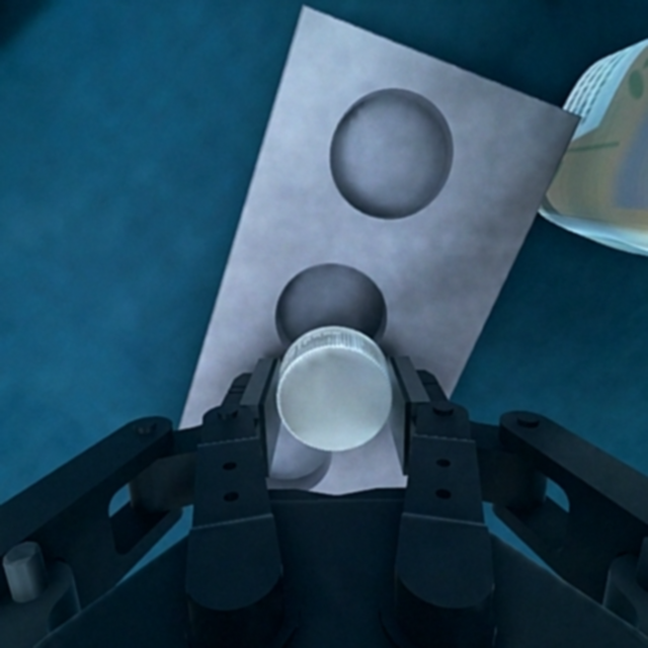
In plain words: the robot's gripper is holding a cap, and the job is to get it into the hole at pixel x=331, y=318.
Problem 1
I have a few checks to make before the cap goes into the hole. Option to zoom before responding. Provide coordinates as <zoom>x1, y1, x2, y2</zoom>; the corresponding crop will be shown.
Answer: <zoom>180, 190, 540, 550</zoom>
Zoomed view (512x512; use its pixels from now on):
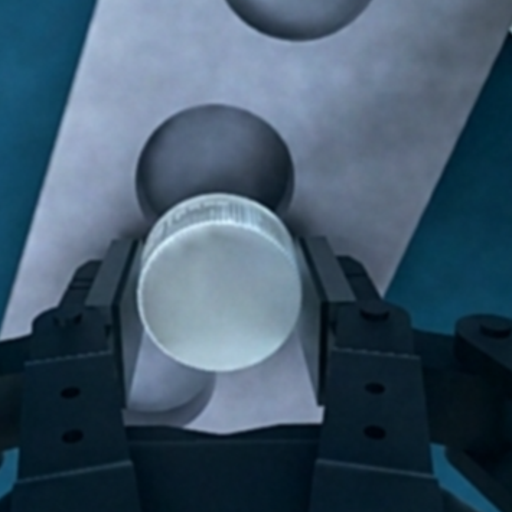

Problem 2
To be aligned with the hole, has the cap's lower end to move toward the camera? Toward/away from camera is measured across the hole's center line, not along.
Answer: yes

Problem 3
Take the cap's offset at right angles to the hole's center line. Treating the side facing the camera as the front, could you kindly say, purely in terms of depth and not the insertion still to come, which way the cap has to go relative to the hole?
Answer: Toward the front

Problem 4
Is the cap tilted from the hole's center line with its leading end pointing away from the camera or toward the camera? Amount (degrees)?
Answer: away, 1 degree
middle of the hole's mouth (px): (214, 183)
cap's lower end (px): (219, 267)
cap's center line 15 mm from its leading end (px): (219, 294)
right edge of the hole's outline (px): (295, 179)
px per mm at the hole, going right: 4.2
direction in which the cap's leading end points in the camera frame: [0.02, -0.28, 0.96]
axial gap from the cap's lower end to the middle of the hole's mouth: 5 mm
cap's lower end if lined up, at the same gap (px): (215, 189)
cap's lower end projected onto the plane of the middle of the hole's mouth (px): (218, 259)
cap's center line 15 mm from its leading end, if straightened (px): (220, 295)
